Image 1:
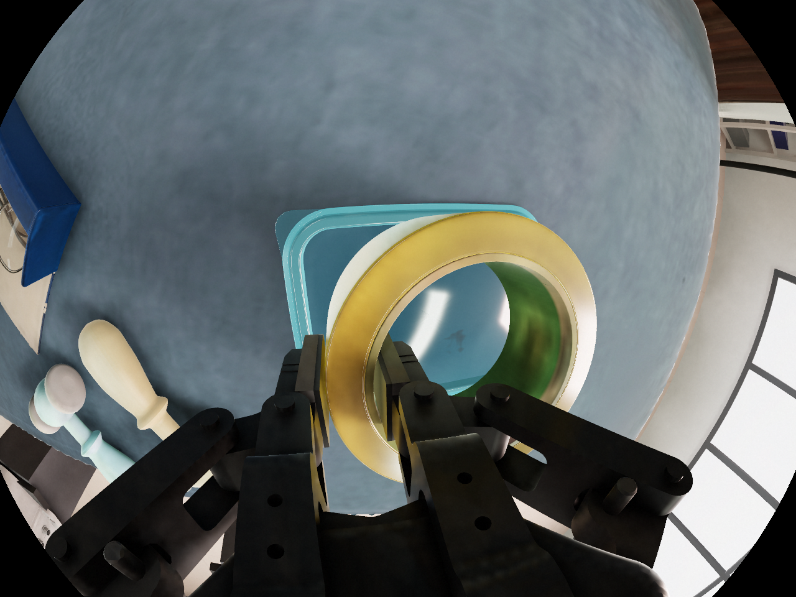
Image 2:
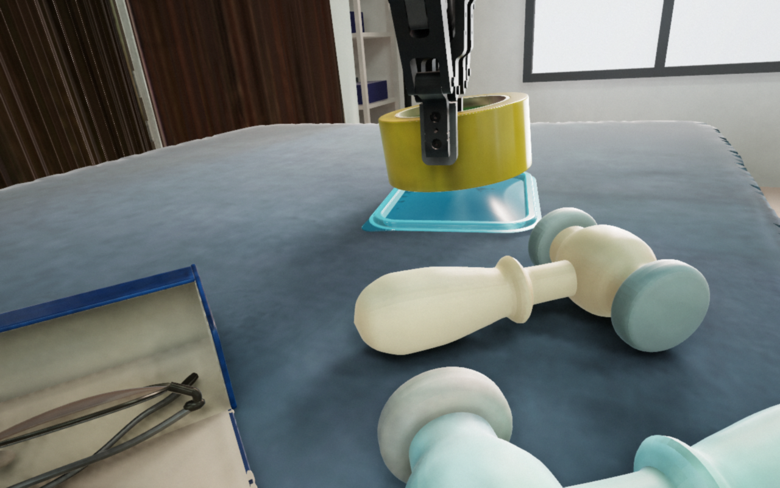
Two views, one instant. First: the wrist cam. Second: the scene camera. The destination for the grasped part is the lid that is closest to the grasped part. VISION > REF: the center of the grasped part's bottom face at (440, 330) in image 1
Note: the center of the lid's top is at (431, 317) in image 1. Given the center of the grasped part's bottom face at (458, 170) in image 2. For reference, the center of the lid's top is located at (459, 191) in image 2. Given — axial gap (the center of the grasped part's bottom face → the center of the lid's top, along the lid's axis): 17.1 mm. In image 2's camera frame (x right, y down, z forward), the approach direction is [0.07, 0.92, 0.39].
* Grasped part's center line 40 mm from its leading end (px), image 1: (477, 366)
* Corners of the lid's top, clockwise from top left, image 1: (283, 220), (545, 212), (524, 378), (315, 416)
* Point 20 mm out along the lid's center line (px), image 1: (445, 333)
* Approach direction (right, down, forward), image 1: [-0.22, -0.32, 0.92]
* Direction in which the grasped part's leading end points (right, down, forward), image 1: [-0.20, -0.23, 0.95]
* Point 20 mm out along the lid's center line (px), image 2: (459, 166)
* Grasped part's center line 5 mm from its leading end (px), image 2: (457, 164)
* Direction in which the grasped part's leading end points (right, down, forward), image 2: [0.17, 0.91, 0.37]
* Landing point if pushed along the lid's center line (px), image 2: (458, 192)
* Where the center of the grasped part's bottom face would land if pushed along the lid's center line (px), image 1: (429, 317)
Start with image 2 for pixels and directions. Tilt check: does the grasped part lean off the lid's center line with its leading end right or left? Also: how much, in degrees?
Right, 5.4°
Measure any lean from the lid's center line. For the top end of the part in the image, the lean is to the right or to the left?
left
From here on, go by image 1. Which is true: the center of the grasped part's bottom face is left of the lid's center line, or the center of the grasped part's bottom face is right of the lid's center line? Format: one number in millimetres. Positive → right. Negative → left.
-1
